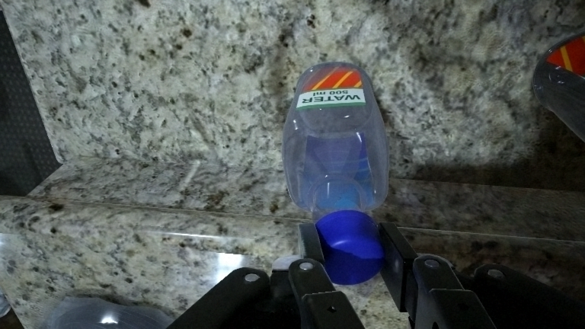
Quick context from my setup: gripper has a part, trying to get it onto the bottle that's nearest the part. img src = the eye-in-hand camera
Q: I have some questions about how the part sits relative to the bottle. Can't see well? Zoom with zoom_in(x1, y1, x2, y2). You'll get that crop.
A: zoom_in(290, 170, 410, 290)
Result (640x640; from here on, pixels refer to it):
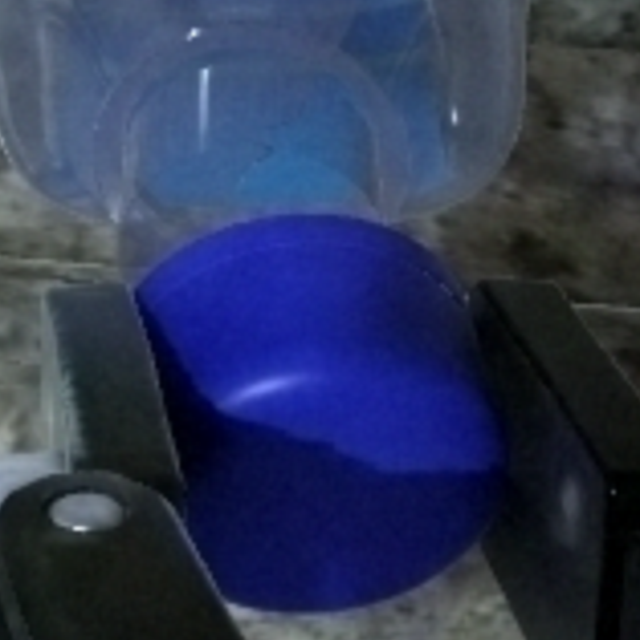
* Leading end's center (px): (289, 344)
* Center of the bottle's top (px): (251, 256)
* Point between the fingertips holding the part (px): (289, 386)
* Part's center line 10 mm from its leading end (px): (307, 431)
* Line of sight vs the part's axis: 46 degrees
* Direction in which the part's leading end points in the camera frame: [-0.03, -0.56, 0.83]
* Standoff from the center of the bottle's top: 15 mm
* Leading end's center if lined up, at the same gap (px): (252, 368)
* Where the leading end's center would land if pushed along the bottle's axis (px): (285, 232)
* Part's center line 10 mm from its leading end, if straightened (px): (292, 427)
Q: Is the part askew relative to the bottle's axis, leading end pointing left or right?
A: Left
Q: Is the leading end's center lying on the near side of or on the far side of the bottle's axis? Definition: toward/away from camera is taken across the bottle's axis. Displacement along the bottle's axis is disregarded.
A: Near side
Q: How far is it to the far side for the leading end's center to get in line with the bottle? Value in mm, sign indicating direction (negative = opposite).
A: 3
